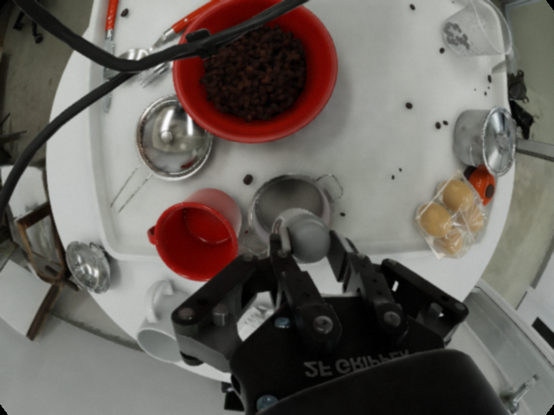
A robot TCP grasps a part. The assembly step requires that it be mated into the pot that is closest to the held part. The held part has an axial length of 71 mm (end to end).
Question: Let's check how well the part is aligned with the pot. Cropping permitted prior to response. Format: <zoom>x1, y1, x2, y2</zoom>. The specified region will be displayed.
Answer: <zoom>160, 90, 370, 300</zoom>
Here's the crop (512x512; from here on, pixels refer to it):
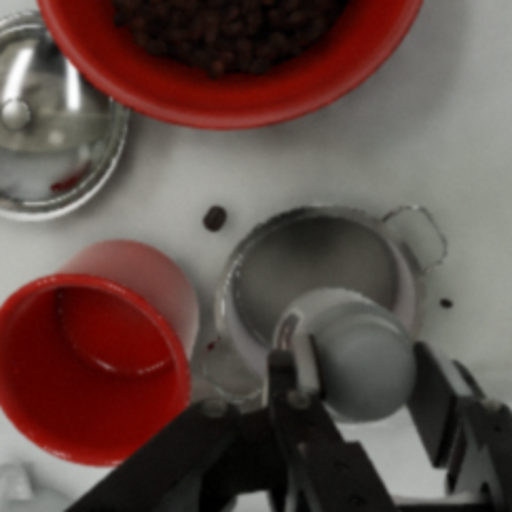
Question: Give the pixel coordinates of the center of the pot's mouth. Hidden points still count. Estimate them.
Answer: (321, 310)
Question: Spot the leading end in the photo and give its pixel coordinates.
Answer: (332, 345)
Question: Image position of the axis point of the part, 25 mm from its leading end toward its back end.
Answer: (342, 354)
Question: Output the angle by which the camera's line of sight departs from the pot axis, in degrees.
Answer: 22 degrees
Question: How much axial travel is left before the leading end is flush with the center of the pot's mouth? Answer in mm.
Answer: Can't tell exactly at this size: probably 23 to 50 mm. A closer look would help.
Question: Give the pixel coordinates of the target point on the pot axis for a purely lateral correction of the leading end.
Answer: (331, 346)
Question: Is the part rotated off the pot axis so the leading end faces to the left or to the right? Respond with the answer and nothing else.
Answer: Left
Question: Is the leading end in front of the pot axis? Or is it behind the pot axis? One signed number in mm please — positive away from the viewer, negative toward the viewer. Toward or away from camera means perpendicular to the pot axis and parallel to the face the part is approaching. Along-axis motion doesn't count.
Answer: -0.1
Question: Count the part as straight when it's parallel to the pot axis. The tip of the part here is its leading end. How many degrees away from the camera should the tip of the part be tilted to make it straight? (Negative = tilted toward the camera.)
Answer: -17°
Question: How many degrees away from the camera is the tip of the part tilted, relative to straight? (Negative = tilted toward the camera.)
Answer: 17°
